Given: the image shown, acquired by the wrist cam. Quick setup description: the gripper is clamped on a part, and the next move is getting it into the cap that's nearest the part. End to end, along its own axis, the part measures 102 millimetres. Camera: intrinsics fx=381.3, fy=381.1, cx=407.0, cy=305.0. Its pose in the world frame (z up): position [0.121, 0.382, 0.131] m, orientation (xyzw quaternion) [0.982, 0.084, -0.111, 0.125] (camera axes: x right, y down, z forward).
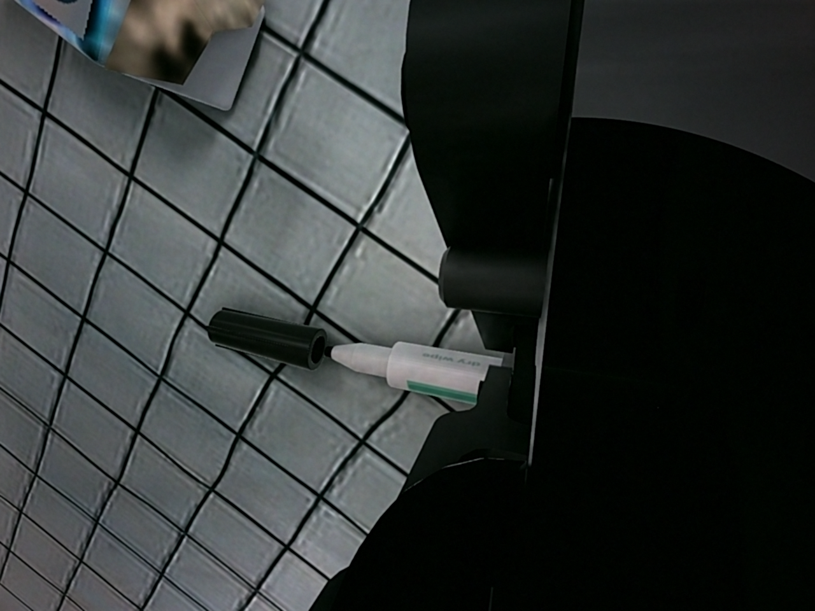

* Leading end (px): [327, 351]
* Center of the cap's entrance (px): [318, 349]
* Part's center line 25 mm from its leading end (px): [389, 362]
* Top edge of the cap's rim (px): [321, 336]
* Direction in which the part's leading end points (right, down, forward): [-0.93, -0.12, 0.36]
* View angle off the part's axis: 58.5°
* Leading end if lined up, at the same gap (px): [327, 351]
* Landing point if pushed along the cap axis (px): [318, 349]
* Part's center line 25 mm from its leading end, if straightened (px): [392, 366]
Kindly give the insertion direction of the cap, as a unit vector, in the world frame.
[-1.00, 0.00, 0.00]
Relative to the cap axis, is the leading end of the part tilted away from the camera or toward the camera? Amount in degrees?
10.1° away
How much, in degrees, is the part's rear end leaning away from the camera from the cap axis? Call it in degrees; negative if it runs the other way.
-10.1
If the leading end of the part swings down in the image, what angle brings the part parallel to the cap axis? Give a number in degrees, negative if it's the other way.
-2.2
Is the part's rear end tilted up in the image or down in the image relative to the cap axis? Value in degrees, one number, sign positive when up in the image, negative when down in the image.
2.2
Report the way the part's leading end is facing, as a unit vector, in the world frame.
[-0.98, -0.11, -0.14]
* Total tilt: 10.3°
